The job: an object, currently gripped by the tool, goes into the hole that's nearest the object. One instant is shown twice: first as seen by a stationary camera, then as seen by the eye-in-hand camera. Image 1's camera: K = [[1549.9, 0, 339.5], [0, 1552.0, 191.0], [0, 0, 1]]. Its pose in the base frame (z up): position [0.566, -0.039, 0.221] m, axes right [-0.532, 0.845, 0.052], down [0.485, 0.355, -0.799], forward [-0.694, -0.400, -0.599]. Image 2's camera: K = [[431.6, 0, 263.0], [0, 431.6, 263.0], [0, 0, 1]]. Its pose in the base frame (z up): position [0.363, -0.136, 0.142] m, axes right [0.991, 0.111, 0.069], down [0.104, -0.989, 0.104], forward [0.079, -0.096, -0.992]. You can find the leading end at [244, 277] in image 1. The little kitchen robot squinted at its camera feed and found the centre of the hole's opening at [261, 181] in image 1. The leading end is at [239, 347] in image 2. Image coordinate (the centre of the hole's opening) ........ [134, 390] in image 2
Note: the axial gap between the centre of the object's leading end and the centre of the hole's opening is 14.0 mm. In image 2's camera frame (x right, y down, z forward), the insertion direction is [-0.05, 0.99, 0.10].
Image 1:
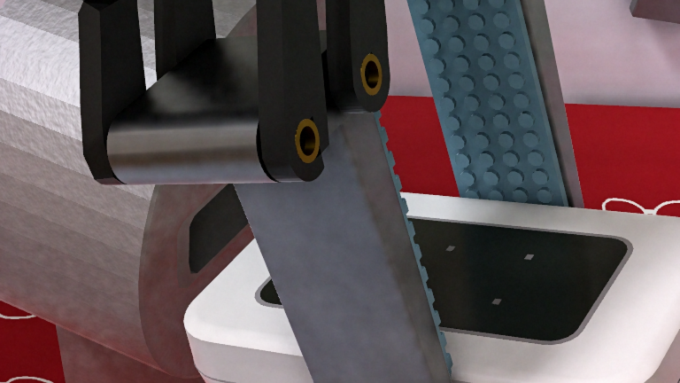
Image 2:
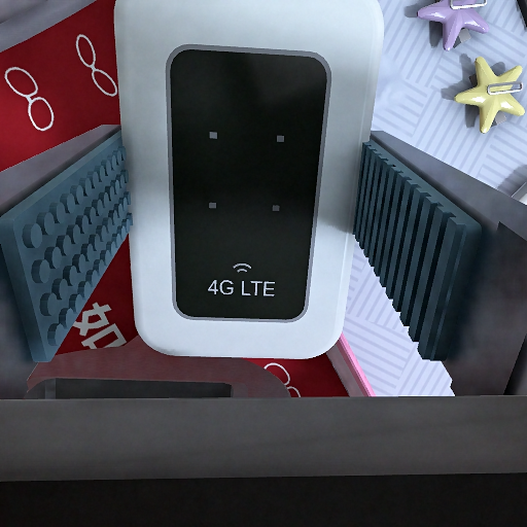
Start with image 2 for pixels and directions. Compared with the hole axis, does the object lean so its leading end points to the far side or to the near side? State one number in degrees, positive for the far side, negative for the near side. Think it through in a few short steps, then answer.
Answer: If it were straight, the object would be seen about 73° from end-on
It's seen about 57° from end-on
Its tail end leans 73 - 57 = 16° to the near side, so its leading end points to the far side
So: +16
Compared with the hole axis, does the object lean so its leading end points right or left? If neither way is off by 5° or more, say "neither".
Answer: neither
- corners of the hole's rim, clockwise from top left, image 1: [188, 219], [327, 91], [323, 149], [188, 281]
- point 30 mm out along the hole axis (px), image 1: [383, 227]
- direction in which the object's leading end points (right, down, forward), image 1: [-0.86, -0.08, 0.50]
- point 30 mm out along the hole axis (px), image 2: [136, 288]
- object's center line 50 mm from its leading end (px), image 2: [245, 175]
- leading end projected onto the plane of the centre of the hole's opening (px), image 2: [237, 393]
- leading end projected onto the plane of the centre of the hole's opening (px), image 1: [186, 254]
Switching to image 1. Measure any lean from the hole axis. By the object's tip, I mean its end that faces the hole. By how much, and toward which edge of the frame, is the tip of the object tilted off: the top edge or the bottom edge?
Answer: 13° toward the bottom edge
